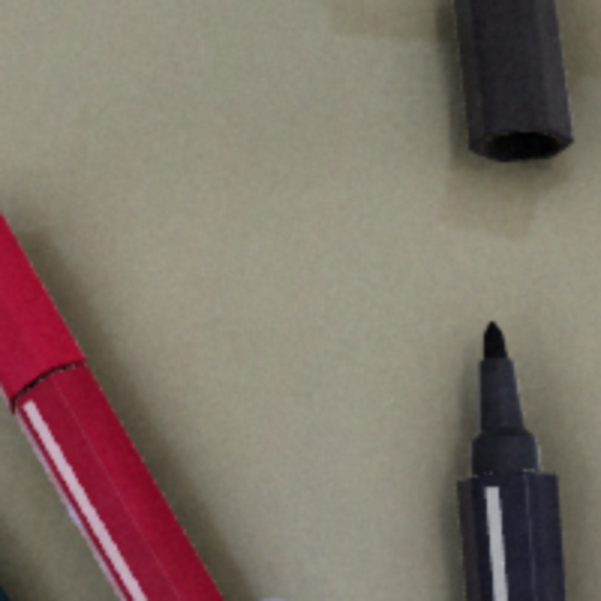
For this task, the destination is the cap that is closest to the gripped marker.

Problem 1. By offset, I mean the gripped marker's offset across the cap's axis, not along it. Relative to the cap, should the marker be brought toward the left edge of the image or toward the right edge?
It should be brought toward the right edge.

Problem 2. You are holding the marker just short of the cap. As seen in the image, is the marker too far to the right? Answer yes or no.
No
